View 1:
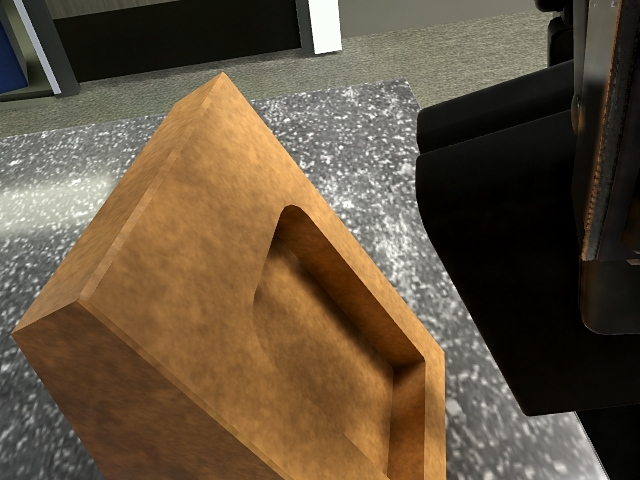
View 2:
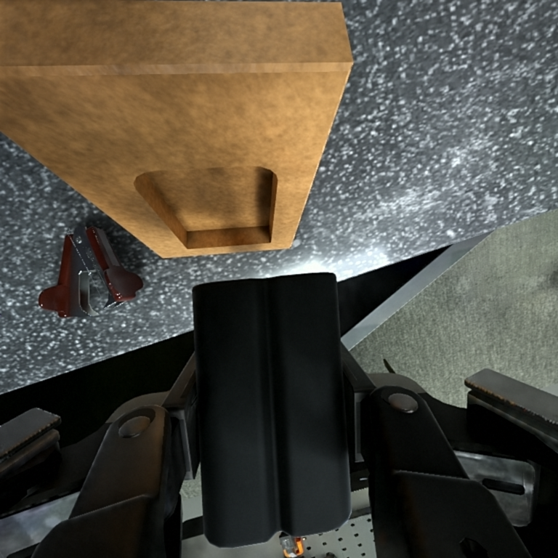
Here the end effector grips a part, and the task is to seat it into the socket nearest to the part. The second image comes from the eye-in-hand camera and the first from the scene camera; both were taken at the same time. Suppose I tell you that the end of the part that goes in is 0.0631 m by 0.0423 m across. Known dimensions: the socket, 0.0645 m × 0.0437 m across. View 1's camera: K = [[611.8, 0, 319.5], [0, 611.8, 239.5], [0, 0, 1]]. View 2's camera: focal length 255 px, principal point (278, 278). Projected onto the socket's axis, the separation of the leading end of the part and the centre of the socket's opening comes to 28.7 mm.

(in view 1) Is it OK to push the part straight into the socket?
No. Swing the part's back end 5° up in the image and 4° closer to the camera, pivoting on its leading end. Shift the part 1.01 cm down in the image and 1.13 cm closer to the camera. Then slide it straight in.
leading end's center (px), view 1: (468, 259)
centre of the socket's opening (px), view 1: (354, 349)
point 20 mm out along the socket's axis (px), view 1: (434, 321)
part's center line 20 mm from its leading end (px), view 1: (561, 232)
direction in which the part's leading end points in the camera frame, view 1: [-0.87, 0.29, 0.40]
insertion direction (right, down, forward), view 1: [-0.81, 0.37, 0.45]
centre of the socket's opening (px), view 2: (220, 219)
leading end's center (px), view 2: (264, 285)
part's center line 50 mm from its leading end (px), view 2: (277, 421)
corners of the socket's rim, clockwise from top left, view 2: (120, 171), (279, 164), (271, 243), (187, 249)
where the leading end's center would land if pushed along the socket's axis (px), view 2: (257, 216)
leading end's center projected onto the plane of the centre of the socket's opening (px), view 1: (360, 300)

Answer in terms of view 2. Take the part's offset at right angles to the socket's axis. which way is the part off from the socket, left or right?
right

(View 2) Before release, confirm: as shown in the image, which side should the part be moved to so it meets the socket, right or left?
Left

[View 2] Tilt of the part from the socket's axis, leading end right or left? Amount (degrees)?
0°
